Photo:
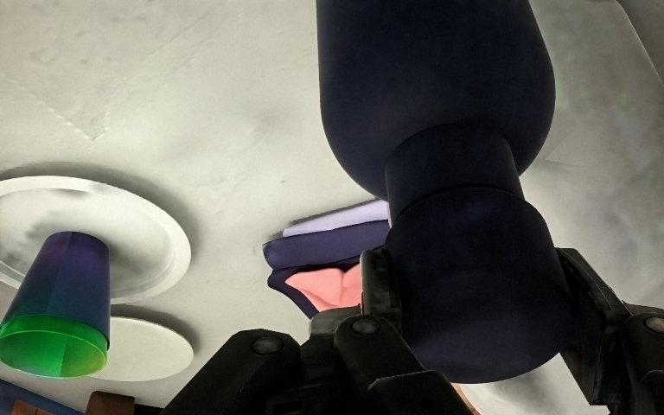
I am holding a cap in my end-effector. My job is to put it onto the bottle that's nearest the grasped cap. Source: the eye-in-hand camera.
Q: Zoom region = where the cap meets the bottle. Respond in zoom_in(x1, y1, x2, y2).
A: zoom_in(310, 120, 590, 400)
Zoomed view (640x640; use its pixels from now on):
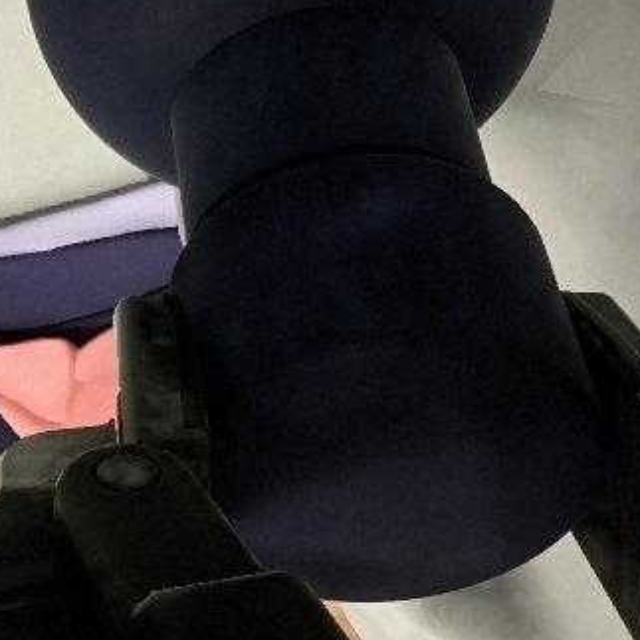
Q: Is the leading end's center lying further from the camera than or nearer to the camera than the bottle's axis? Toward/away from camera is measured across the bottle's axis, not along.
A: nearer
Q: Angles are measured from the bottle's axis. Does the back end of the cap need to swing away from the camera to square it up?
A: Yes
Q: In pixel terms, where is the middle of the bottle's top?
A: [342, 243]
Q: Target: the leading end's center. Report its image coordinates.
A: [353, 292]
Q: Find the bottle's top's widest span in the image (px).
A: 316
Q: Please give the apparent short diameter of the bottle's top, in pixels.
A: 179
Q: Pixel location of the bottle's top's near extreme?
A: [323, 148]
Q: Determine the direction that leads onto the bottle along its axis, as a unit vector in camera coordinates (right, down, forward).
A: [-0.04, -0.79, 0.62]
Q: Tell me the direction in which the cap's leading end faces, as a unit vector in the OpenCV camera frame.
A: [0.00, -0.67, 0.74]
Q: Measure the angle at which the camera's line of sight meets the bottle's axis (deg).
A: 54.9
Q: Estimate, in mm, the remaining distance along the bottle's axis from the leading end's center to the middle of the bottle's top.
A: 8 mm
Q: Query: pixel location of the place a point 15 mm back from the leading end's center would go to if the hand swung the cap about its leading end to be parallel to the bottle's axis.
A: [376, 407]
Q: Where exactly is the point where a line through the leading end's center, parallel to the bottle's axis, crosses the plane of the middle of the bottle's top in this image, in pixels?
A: [341, 232]
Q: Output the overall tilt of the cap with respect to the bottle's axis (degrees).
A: 10.2
